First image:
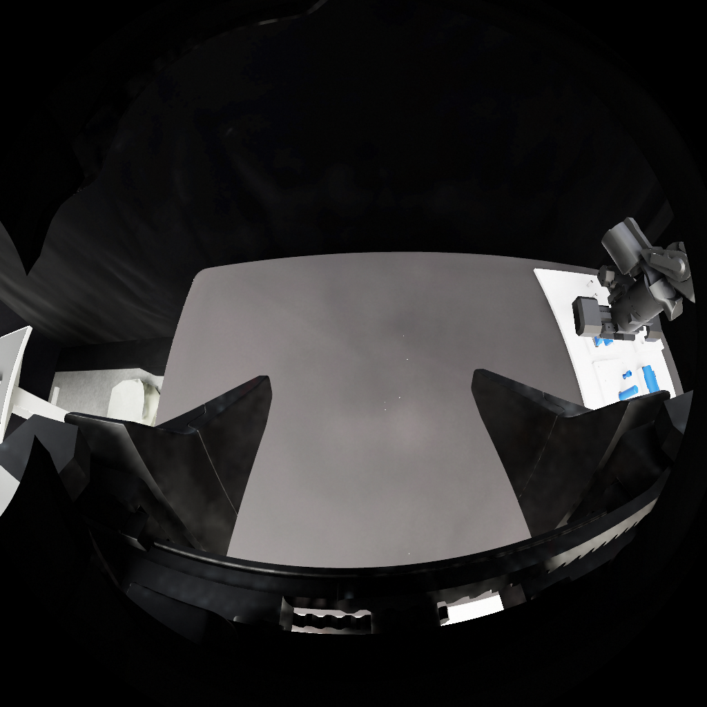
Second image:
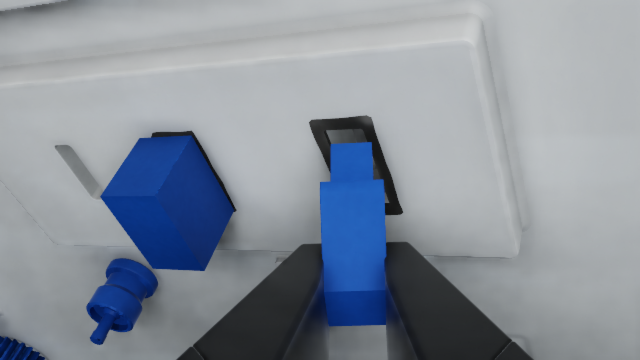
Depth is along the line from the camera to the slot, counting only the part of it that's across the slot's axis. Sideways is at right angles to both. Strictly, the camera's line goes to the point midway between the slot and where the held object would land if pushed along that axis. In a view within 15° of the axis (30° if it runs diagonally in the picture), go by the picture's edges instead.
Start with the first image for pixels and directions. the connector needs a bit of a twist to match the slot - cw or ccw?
ccw

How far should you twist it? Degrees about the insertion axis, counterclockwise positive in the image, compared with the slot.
+15

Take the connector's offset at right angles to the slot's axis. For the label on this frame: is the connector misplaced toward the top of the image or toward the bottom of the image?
Bottom

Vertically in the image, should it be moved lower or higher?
Higher

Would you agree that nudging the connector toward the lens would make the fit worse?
Yes

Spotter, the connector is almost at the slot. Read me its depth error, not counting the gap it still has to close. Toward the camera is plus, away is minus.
+2.0 mm

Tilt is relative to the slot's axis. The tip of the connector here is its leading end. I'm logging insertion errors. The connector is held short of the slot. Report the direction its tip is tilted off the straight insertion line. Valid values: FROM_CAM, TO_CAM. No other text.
FROM_CAM

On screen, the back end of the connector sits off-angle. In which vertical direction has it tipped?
Up

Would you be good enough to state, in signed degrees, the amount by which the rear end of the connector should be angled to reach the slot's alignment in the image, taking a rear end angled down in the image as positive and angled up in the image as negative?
+10°

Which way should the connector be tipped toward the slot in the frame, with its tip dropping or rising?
rising
